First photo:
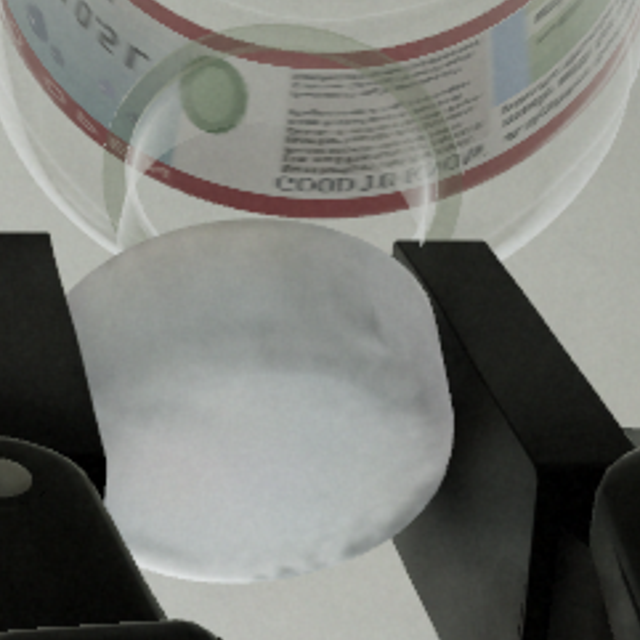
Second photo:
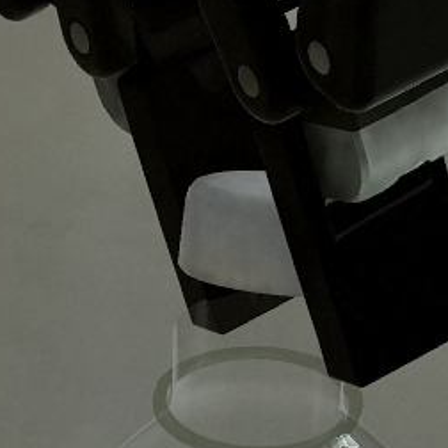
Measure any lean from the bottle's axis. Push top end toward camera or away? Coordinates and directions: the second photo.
toward
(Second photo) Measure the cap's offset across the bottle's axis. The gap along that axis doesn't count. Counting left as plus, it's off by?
-3 mm
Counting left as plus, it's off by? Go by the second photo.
-3 mm
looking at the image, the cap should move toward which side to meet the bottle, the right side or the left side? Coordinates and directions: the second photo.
the left side
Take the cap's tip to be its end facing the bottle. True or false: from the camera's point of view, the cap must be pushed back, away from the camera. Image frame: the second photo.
False
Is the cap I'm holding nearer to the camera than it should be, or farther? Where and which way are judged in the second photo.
It's farther than it should be.
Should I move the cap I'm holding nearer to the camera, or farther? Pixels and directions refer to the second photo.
I should move it nearer.
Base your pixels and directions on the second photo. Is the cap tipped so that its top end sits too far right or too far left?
right
